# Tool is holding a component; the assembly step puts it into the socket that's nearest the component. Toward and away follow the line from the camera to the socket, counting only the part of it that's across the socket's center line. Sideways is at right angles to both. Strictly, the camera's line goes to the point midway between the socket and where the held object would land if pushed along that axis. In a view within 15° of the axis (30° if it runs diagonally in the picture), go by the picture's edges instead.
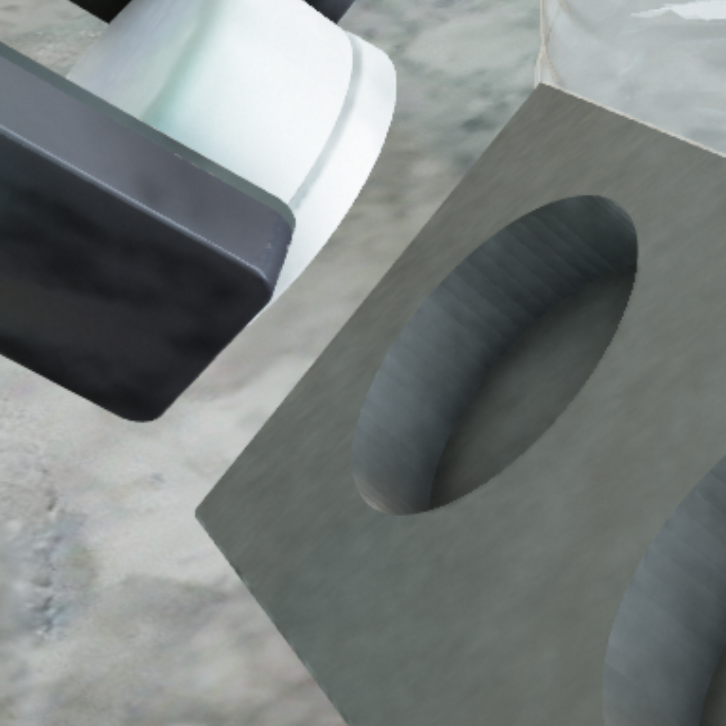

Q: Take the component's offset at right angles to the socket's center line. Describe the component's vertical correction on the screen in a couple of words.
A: Move it up
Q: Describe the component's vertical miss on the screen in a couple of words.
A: Too far down
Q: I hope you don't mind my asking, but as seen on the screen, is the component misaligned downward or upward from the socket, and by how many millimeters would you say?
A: Downward, 2.4 mm
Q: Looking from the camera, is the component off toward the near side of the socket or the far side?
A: Far side
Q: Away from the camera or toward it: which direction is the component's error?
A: Away from the camera.
